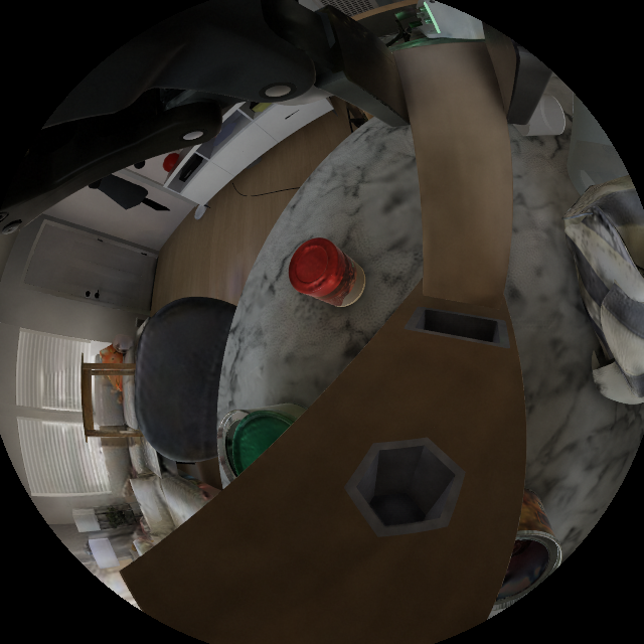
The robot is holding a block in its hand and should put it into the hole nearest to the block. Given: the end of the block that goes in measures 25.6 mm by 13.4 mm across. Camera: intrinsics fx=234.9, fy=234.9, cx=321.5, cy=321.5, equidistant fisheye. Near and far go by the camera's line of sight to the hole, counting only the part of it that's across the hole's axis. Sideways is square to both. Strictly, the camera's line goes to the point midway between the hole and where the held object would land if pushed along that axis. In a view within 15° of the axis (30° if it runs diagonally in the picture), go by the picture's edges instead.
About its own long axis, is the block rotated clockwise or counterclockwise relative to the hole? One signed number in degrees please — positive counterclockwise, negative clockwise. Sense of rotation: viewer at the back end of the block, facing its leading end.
-2
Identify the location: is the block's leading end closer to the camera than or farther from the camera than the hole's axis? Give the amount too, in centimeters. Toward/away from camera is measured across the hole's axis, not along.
Farther, 0.27 cm
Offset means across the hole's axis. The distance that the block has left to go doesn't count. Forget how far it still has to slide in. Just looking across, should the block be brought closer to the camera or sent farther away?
closer
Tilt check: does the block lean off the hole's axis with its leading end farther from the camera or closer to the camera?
Farther
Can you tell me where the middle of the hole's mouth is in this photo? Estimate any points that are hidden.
(459, 324)
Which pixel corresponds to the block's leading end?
(463, 293)
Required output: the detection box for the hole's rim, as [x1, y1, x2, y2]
[414, 309, 500, 343]
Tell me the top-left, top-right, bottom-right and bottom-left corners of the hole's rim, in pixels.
(425, 309), (497, 321), (500, 343), (414, 328)
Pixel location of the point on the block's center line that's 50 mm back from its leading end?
(460, 130)
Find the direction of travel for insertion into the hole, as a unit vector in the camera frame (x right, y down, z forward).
[0.12, 0.89, 0.43]
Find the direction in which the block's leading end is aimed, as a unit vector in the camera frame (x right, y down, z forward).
[0.18, 0.83, 0.53]
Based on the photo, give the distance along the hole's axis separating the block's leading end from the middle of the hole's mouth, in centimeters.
1.00 cm
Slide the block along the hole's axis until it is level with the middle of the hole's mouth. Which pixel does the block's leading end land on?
(459, 321)
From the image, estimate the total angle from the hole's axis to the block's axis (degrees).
8°
